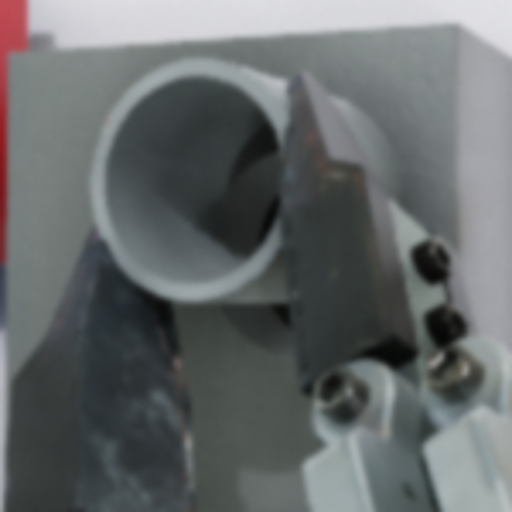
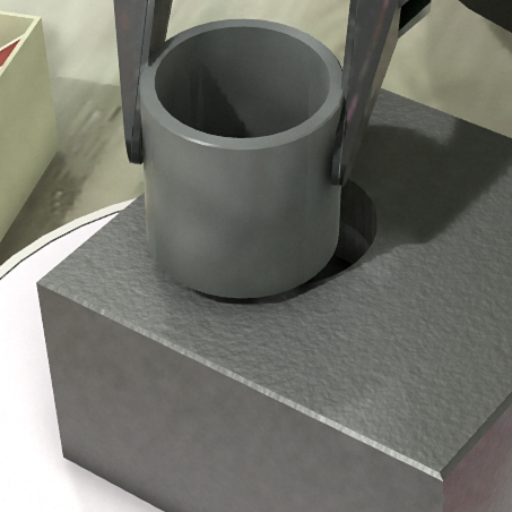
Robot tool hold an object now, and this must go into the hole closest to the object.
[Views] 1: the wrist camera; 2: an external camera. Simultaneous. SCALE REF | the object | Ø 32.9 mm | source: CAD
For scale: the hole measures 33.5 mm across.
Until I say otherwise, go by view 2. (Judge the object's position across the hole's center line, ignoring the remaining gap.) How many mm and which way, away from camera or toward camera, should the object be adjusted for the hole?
5.5 mm away from the camera.

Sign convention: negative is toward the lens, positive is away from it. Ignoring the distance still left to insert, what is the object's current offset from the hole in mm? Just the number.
-5.5

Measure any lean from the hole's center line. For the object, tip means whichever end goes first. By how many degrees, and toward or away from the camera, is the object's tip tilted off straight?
4 degrees, away from the camera.

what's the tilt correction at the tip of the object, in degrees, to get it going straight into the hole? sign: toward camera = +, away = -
+4°
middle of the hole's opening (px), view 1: (301, 252)
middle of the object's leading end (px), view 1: (304, 198)
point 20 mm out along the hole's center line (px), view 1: (247, 250)
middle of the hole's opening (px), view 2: (281, 222)
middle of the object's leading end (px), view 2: (242, 231)
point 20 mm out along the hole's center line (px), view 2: (276, 130)
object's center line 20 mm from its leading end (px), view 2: (242, 142)
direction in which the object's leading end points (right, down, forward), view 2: [0.01, 0.72, 0.69]
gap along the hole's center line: 3.2 mm
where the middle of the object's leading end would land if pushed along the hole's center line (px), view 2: (243, 245)
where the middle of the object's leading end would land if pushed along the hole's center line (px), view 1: (312, 199)
